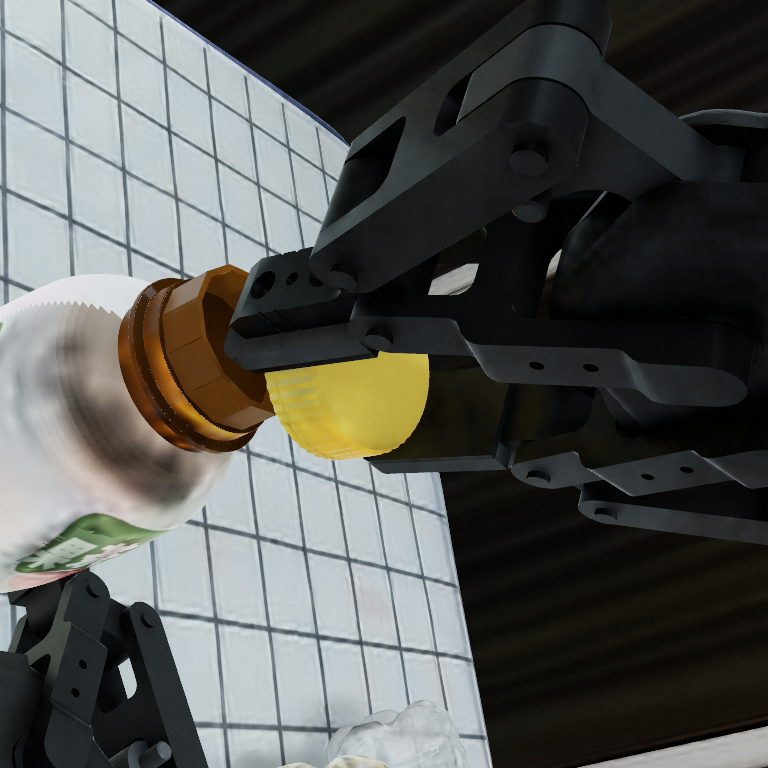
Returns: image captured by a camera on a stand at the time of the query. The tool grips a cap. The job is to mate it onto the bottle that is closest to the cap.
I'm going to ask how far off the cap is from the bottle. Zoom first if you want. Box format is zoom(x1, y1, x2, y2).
zoom(0, 160, 450, 610)
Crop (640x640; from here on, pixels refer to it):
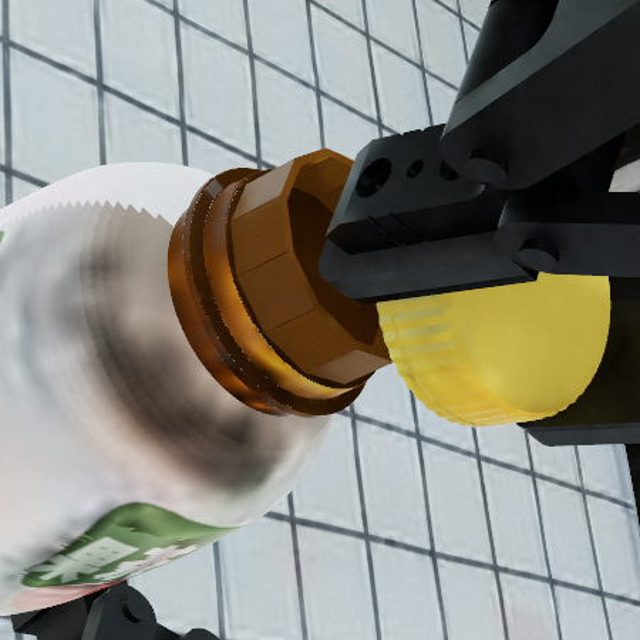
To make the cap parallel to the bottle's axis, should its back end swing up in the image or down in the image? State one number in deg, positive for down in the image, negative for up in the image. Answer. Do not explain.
-11.3
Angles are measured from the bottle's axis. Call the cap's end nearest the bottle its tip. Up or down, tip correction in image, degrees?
Down 11.3°
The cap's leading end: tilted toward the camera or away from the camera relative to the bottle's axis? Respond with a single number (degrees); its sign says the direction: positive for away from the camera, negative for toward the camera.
+13.4
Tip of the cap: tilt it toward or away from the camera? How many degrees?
Toward, 13.4°
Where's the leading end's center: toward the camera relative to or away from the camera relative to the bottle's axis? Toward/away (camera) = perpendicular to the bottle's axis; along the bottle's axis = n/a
away
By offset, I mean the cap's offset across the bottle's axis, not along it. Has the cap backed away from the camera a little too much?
Yes
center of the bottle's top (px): [360, 253]
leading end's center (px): [467, 298]
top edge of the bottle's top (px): [311, 149]
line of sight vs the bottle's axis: 56.8 degrees
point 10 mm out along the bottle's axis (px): [412, 228]
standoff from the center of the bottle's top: 6.7 mm
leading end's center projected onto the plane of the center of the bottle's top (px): [434, 313]
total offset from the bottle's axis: 17.4 mm
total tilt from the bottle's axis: 17.5 degrees
